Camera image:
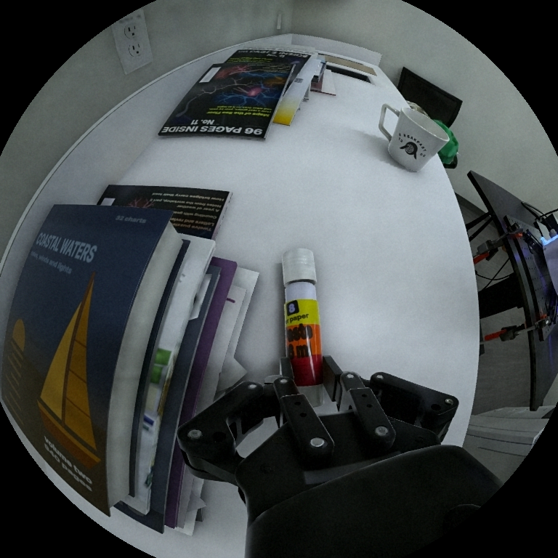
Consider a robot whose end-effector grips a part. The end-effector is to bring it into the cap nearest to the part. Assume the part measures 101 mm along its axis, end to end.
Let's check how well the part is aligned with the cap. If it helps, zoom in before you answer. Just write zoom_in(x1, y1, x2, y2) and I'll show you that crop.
zoom_in(220, 250, 380, 410)
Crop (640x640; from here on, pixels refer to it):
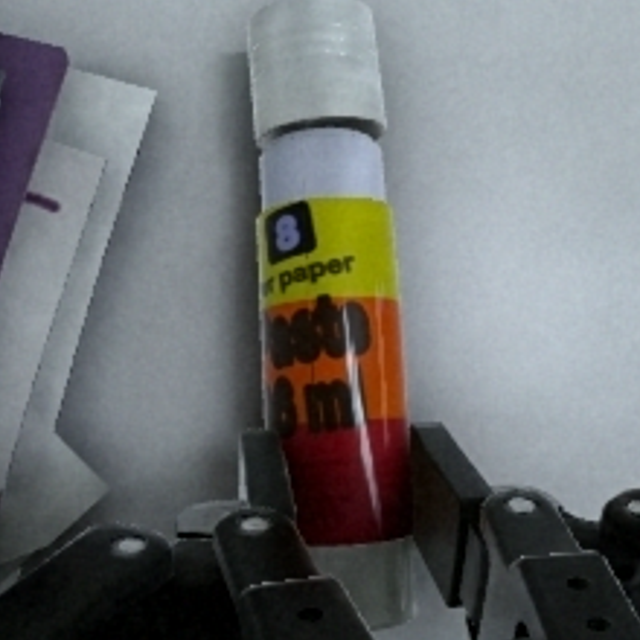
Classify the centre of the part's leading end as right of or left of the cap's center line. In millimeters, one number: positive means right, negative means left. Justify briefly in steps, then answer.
Leading end at (320, 146), cap at (321, 138)
Gap along the axis ≈ 1.3 mm
Pushed straight in, it lands at (319, 141)
Its miss has a component of 2.3 px left
Scale that way ≈ 4.53 px/mm
Offset = 2.3 / 4.53 = 0.5 mm
Final answer: -0.5
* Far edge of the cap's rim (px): (323, 156)
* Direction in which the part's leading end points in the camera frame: [-0.03, -0.92, 0.39]
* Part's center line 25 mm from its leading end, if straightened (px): (330, 258)
